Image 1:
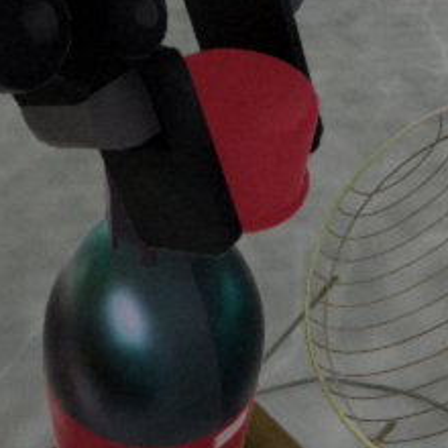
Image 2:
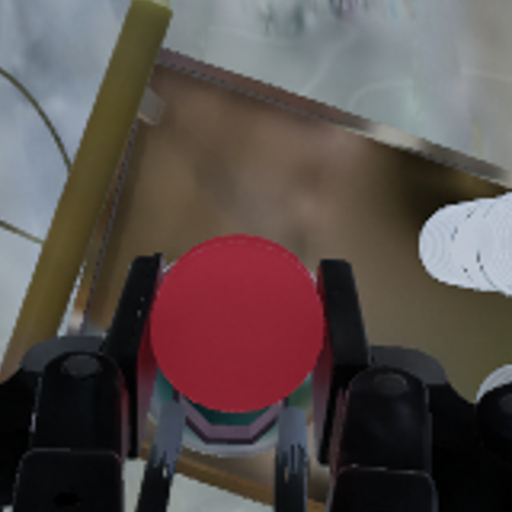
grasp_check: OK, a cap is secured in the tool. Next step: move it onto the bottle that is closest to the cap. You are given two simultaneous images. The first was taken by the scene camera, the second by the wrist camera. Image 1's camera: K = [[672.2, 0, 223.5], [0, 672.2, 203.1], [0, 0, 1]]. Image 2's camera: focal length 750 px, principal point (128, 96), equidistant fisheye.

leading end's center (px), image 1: (227, 175)
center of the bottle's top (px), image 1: (162, 171)
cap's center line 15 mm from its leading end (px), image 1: (235, 116)
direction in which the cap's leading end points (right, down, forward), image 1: [-0.09, 0.71, 0.70]
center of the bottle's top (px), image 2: (231, 389)
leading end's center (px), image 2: (237, 317)
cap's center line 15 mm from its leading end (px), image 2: (237, 325)
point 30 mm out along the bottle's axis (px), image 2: (227, 423)
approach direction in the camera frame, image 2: [0.16, 0.19, 0.97]
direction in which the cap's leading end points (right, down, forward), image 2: [0.15, 0.20, 0.97]
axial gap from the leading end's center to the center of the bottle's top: 7.6 mm
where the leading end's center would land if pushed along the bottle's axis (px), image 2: (238, 313)
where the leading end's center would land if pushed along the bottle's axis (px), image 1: (224, 202)
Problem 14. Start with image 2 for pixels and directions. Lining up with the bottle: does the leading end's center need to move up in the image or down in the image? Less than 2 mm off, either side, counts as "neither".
down
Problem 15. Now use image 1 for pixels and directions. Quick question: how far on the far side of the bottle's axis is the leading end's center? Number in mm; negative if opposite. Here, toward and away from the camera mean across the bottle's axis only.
-8.4
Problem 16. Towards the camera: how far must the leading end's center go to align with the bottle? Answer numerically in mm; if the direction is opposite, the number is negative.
-8.4
